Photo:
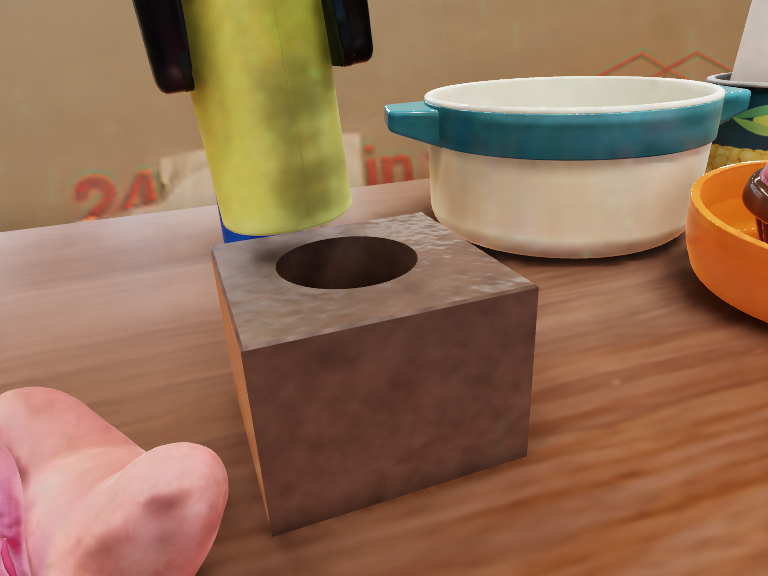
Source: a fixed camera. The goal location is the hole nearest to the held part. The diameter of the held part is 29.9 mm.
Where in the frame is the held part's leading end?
(288, 212)
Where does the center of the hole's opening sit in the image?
(346, 259)
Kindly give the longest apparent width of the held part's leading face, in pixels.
130
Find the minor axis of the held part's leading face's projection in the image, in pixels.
39
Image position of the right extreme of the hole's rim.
(416, 253)
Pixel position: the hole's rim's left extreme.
(275, 266)
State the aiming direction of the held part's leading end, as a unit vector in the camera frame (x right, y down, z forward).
[0.12, 0.89, 0.44]
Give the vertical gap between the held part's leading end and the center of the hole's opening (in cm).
0.92
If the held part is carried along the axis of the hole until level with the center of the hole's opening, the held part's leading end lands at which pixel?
(293, 250)
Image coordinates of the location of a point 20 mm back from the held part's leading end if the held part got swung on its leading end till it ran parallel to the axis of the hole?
(278, 124)
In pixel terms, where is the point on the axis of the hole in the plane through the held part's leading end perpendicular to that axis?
(343, 220)
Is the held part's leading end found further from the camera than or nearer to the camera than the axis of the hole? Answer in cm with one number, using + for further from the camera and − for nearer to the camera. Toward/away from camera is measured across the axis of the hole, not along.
0.97
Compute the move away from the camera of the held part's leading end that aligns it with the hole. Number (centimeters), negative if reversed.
-0.97
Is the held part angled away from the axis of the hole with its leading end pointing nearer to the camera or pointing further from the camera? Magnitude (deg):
1.2 degrees further
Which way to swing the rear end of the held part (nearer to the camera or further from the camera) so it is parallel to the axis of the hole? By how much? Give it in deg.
1.2 degrees further
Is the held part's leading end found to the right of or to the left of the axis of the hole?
left
